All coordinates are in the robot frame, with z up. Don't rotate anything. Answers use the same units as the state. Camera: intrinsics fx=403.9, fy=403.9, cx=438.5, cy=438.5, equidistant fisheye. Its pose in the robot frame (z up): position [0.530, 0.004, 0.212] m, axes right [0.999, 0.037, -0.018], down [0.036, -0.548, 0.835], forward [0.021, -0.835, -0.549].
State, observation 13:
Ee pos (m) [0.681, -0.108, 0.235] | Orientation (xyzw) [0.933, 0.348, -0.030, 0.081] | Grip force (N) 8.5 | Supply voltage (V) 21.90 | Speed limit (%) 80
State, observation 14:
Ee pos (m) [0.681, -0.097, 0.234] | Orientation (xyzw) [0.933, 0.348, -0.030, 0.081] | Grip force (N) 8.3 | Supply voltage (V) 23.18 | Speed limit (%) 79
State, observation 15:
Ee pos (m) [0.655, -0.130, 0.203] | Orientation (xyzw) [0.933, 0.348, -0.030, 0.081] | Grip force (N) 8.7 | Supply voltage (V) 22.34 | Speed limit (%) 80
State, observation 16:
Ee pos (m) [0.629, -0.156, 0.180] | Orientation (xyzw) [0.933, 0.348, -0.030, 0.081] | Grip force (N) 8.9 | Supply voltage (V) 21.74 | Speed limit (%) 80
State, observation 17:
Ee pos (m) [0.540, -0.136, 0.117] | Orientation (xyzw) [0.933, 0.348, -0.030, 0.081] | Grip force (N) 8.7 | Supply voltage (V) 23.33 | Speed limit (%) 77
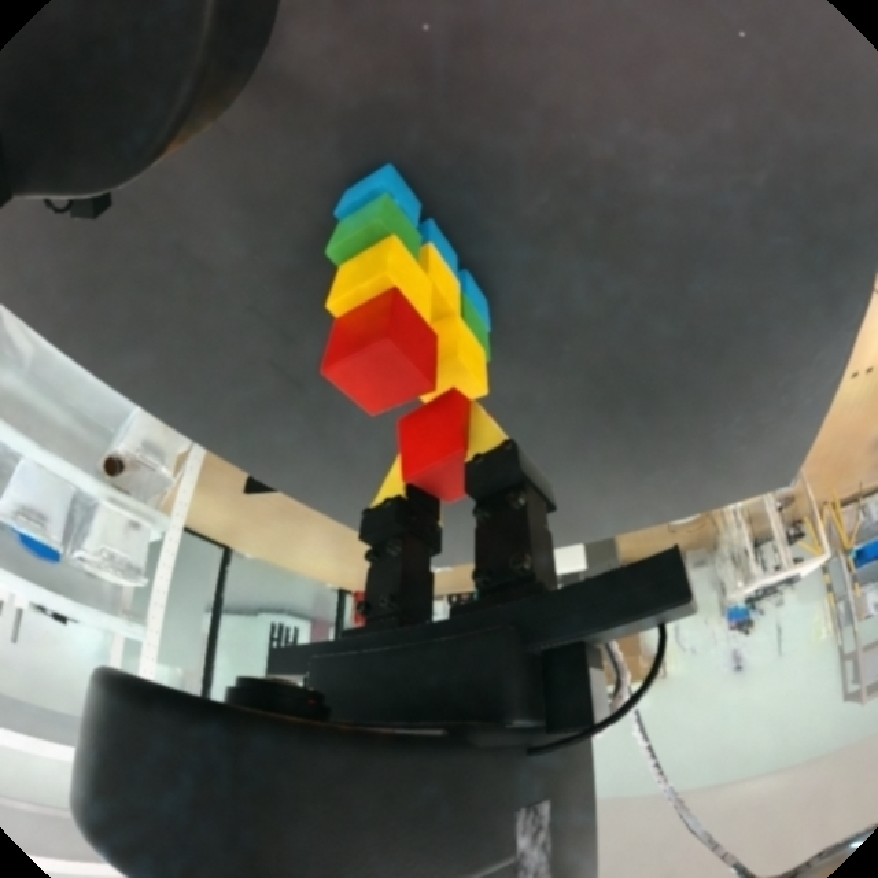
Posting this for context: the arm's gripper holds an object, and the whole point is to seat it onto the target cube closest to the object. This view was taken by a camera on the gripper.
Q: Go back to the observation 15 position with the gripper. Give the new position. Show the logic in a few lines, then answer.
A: Now at [0.540, -0.136, 0.117]
Move by [0.115, 0.006, 0.086]
x: 0.540 + 0.115 = 0.655
y: -0.136 + 0.006 = -0.130
z: 0.117 + 0.086 = 0.203
So: [0.655, -0.130, 0.203]
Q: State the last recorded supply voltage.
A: 23.33 V
